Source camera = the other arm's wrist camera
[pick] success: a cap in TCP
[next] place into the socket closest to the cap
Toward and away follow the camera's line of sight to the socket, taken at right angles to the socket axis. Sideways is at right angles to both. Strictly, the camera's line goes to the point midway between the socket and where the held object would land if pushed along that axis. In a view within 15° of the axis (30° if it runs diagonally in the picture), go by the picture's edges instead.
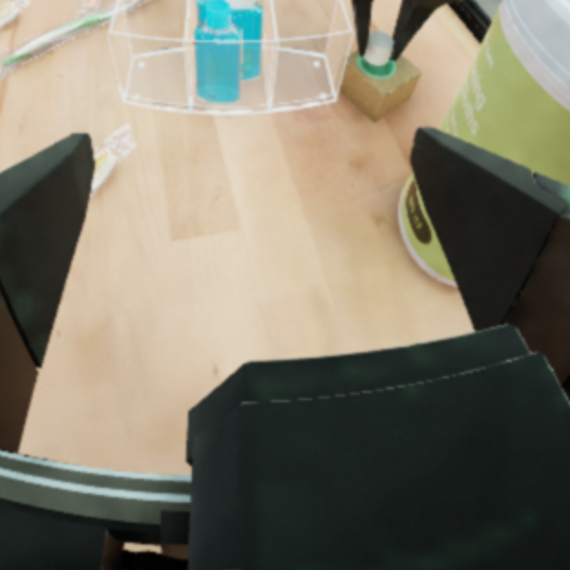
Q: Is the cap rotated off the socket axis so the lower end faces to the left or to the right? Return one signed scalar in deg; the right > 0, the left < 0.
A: -2
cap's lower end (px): (375, 55)
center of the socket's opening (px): (376, 63)
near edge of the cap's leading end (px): (372, 64)
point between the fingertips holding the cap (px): (377, 55)
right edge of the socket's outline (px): (392, 69)
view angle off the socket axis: 49 degrees
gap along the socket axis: 8 mm
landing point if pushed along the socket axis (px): (373, 62)
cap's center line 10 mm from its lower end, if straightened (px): (378, 46)
